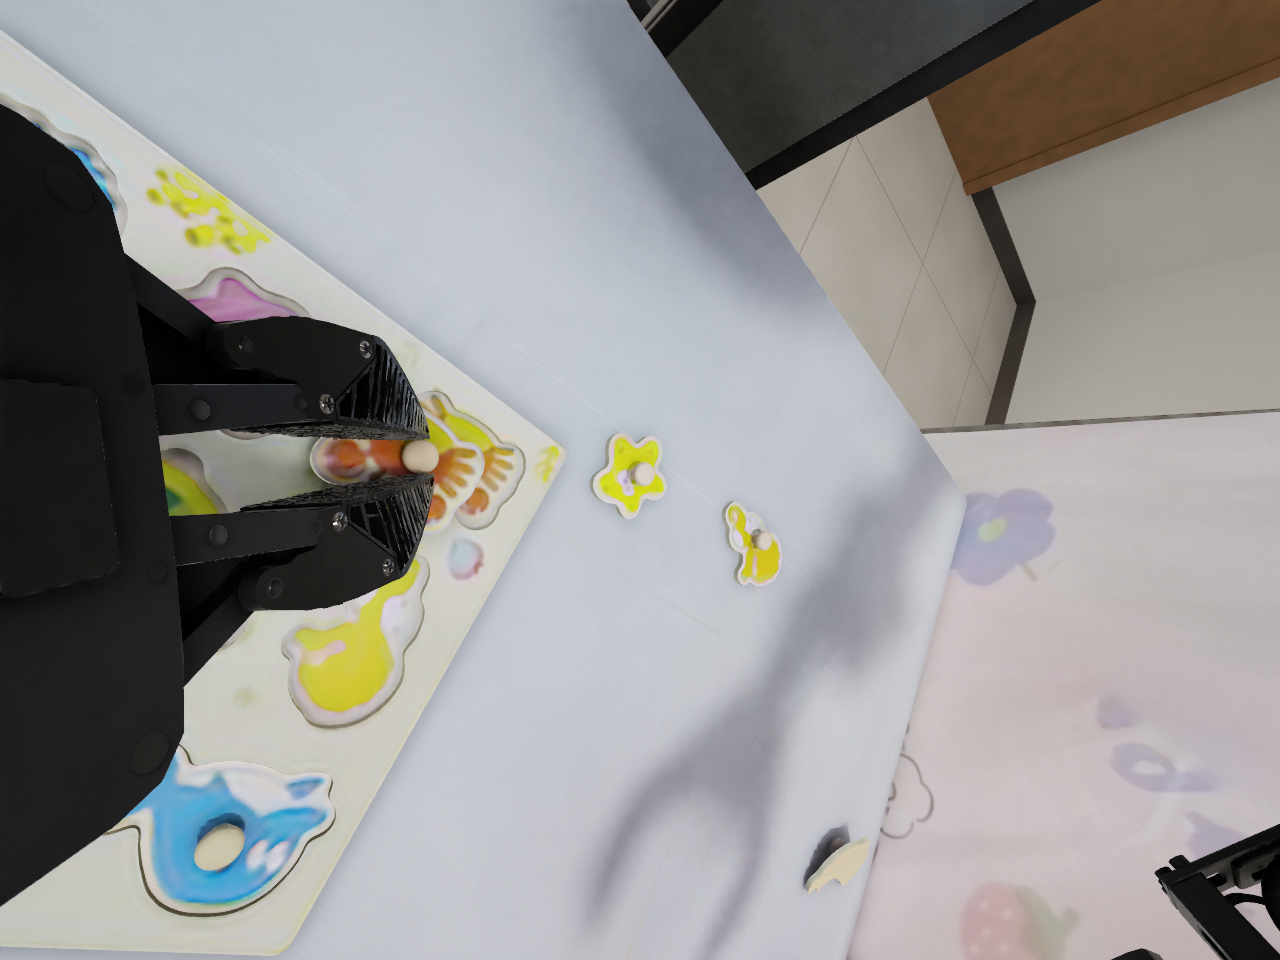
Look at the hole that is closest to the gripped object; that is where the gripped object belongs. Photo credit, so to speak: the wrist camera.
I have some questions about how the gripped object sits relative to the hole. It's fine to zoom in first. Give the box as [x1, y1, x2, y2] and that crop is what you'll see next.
[110, 230, 640, 760]
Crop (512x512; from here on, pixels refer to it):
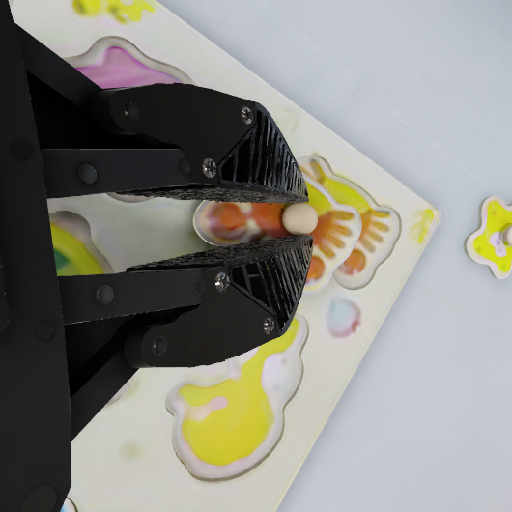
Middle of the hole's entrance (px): [335, 225]
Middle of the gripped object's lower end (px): [284, 222]
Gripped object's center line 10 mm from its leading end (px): [293, 222]
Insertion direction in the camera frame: [-0.60, -0.02, 0.80]
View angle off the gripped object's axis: 19°
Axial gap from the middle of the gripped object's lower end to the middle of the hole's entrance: 12 mm
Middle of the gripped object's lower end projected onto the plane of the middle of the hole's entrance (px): [277, 222]
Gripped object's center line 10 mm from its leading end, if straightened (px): [290, 222]
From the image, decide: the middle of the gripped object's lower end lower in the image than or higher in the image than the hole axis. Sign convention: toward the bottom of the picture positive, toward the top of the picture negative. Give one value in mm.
-1
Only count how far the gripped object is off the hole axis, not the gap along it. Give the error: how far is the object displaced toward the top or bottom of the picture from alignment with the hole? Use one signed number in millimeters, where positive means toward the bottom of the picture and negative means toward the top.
-1 mm
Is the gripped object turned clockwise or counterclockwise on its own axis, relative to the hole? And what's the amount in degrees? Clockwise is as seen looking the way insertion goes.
0°
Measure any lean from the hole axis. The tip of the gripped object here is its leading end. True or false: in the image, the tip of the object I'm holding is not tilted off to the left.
False
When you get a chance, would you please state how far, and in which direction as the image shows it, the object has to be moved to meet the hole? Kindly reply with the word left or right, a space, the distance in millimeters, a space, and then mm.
right 24 mm
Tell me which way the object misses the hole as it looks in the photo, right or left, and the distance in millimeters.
Left, 24 millimeters
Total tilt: 7°
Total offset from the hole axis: 24 mm
